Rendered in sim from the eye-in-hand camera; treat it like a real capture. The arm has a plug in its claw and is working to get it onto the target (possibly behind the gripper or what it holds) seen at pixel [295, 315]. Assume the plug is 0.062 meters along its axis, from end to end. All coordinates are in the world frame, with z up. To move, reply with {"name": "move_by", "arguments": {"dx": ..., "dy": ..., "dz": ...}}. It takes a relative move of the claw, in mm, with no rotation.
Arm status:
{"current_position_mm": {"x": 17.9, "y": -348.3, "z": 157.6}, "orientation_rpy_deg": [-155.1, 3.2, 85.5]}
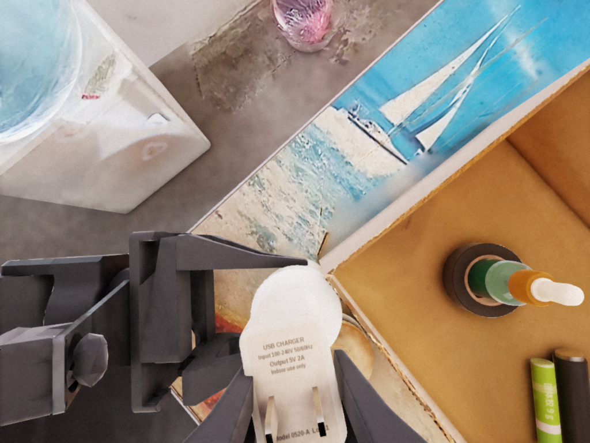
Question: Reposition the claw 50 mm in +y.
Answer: {"name": "move_by", "arguments": {"dx": 0.0, "dy": 50.0, "dz": 0.0}}
